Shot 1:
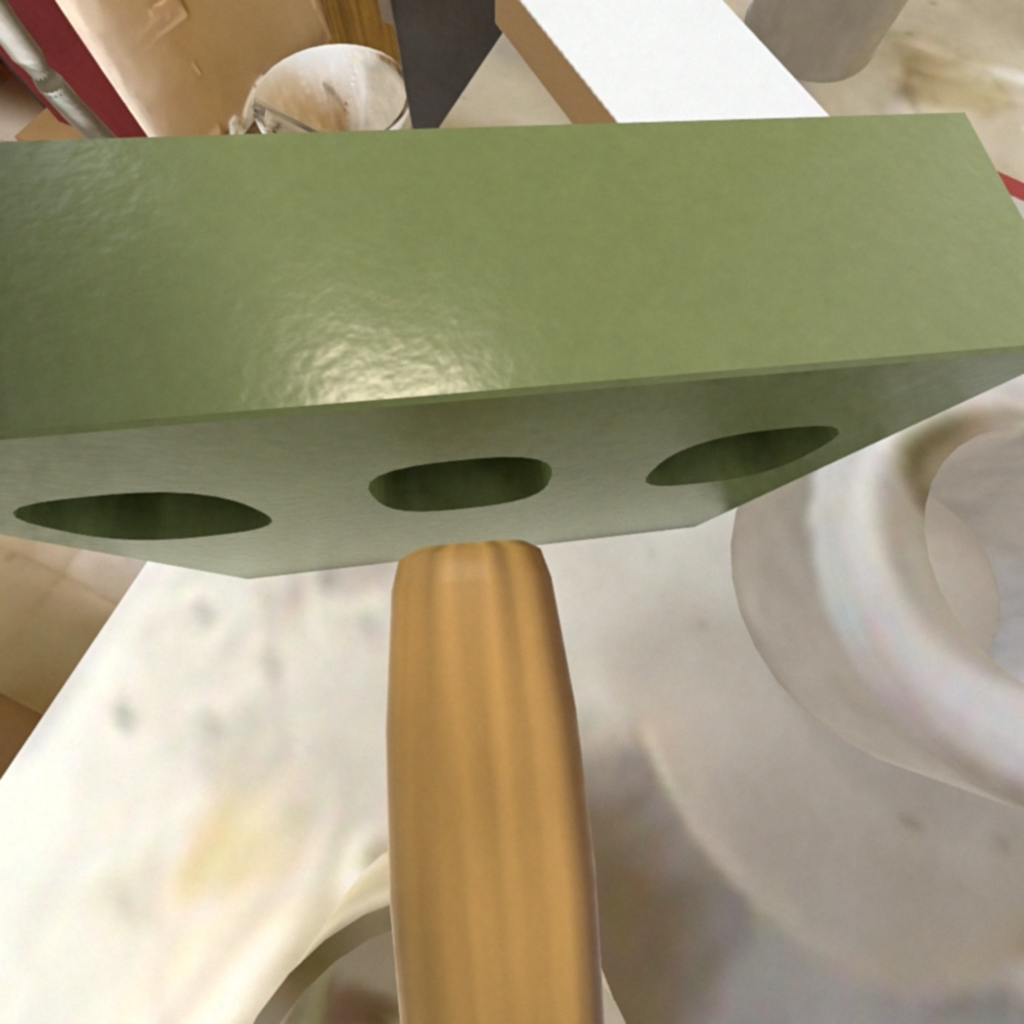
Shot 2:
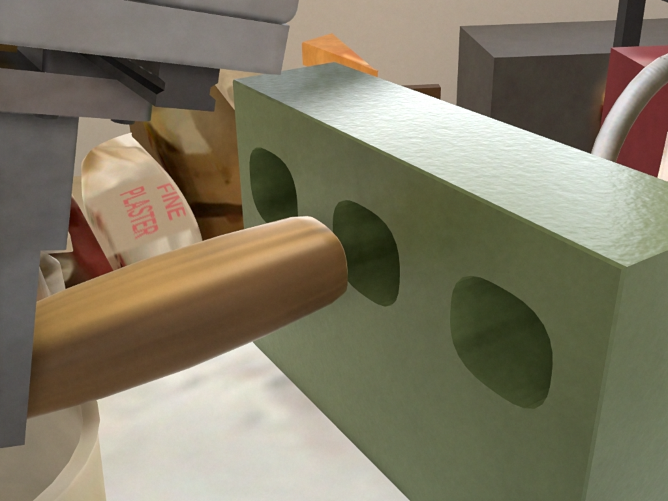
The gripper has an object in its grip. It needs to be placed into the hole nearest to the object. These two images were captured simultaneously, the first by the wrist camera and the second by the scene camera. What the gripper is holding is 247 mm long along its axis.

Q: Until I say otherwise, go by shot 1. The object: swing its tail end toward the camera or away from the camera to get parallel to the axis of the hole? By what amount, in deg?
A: 4 deg toward
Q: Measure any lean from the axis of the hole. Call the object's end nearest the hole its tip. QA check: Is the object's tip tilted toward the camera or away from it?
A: The tip is tilted 4° toward the camera.
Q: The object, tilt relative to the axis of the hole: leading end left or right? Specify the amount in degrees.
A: 2 deg right
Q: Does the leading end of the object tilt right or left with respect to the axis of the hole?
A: right
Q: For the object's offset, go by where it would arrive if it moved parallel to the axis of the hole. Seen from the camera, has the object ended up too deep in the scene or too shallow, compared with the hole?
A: Too shallow
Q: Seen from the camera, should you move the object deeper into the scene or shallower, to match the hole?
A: Deeper
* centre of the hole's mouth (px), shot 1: (463, 488)
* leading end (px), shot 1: (470, 547)
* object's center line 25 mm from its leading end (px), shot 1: (482, 709)
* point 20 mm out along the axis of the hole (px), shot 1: (475, 602)
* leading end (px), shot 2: (328, 253)
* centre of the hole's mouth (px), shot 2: (364, 252)
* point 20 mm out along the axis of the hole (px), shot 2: (300, 273)
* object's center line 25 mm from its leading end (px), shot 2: (241, 285)
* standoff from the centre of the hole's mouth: 1.14 cm
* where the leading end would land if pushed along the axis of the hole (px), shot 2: (364, 242)
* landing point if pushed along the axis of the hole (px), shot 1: (464, 482)
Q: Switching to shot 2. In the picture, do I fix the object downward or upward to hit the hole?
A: Fix it downward in the picture.
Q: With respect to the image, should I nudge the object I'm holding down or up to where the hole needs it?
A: down
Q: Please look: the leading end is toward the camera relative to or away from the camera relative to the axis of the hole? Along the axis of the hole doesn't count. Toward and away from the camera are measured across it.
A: toward
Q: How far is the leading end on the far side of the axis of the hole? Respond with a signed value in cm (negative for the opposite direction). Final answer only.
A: -0.20
